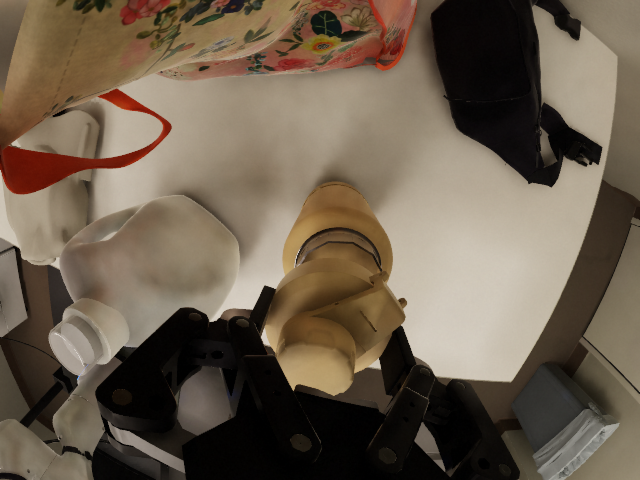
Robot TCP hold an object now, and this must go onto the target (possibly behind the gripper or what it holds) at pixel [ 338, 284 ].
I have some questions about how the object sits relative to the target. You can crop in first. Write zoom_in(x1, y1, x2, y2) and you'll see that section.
zoom_in(220, 200, 410, 390)
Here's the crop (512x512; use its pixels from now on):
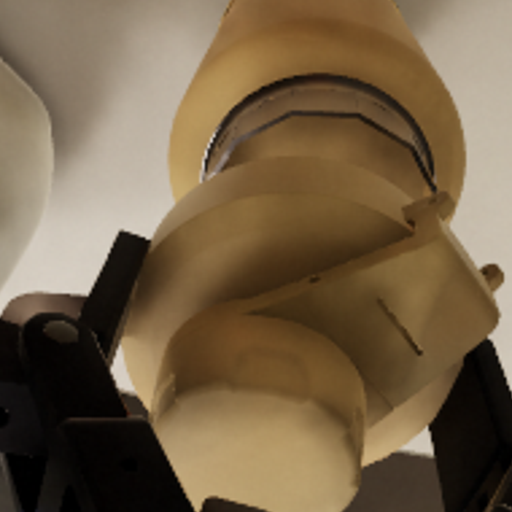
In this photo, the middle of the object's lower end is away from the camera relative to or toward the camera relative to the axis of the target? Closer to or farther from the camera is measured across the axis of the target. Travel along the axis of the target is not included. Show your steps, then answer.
Leading end at (295, 302), target at (320, 226)
Gap along the axis ≈ 32.4 mm
Pushed straight on, it lands at (297, 237)
Its miss has a component of 10.4 px away from the camera
Scale that way ≈ 3.5 px/mm
Offset = 10.4 / 3.5 = 3.0 mm
Final answer: away
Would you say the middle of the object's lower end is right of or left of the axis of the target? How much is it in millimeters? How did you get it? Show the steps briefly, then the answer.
Leading end at (295, 302), target at (320, 226)
Gap along the axis ≈ 32.4 mm
Pushed straight on, it lands at (297, 237)
Its miss has a component of 23.0 px left
Scale that way ≈ 3.91 px/mm
Offset = 23.0 / 3.91 = 5.9 mm
Final answer: left, 5.9 mm
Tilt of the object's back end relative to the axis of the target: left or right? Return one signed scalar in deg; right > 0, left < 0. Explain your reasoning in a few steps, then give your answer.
Leading end at (295, 302)
30 mm back along its center line: (290, 381)
If it were straight, that would be at (294, 383)
The difference has a component of 3.8 px left
At about 5.35 px/mm, that's 3.8 / 5.35 = 0.7 mm
Its back end leans asin(0.7 / 30) = 1° that way, so its leading end points right
Final answer: -1
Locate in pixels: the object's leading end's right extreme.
(453, 300)
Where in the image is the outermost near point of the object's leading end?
(293, 153)
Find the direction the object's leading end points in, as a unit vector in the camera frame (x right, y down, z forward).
[0.06, -0.28, 0.96]
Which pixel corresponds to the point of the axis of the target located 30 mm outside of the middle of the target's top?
(322, 284)
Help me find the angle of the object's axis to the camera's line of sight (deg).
30°
